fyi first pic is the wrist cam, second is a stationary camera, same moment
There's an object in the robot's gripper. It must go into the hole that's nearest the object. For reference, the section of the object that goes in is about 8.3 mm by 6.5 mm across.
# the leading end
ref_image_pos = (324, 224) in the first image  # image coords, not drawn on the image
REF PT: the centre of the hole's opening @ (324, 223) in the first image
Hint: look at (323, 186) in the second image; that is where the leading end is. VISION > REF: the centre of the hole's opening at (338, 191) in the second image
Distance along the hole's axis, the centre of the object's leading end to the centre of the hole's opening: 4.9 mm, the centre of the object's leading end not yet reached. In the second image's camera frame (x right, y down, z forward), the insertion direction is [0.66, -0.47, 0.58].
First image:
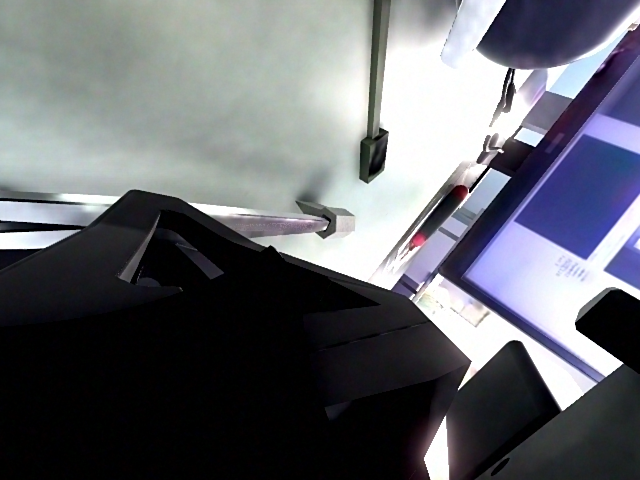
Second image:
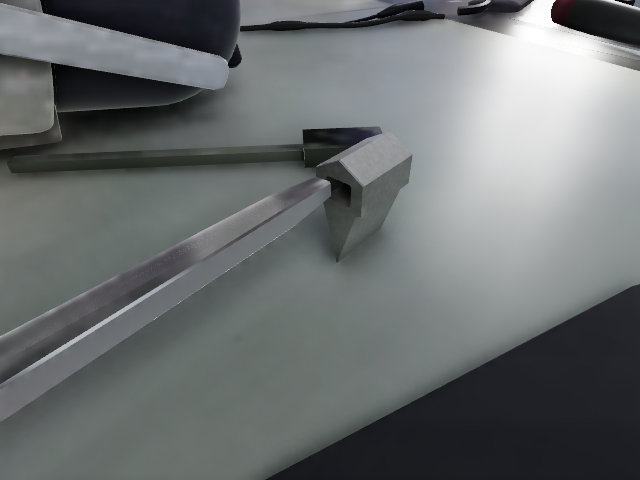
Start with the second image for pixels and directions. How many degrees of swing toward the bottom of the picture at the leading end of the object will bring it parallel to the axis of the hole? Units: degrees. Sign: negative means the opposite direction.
-0.3
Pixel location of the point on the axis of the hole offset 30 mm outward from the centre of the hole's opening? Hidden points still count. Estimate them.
(260, 241)
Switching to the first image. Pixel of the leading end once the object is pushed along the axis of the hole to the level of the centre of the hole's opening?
(329, 224)
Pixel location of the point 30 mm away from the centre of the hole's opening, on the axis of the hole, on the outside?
(292, 223)
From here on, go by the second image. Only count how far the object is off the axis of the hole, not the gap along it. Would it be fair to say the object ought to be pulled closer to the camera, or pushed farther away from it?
pushed
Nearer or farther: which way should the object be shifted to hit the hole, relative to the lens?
Farther
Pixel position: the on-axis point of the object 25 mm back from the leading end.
(254, 227)
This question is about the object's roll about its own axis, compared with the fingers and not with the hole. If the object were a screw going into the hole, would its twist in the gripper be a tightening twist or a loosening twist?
It would be a loosening twist of 5.4 degrees.
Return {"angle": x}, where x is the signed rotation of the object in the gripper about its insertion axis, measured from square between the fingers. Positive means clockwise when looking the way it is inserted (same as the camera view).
{"angle": -5.4}
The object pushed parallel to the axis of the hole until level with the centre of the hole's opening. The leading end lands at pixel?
(334, 179)
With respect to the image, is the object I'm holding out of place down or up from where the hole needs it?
up
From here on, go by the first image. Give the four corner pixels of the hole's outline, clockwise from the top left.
(323, 213), (331, 220), (324, 232), (316, 226)
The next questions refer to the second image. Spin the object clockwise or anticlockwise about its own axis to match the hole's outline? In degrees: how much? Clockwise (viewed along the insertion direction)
3.8° clockwise
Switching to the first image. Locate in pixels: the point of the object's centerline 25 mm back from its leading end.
(298, 223)
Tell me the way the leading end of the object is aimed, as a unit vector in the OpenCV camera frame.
[0.56, -0.04, 0.83]
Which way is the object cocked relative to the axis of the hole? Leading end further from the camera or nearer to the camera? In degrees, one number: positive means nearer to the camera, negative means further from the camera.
-0.3
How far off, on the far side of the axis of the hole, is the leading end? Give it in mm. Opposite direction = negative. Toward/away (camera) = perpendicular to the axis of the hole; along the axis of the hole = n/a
-3.6
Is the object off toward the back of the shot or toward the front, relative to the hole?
Toward the front
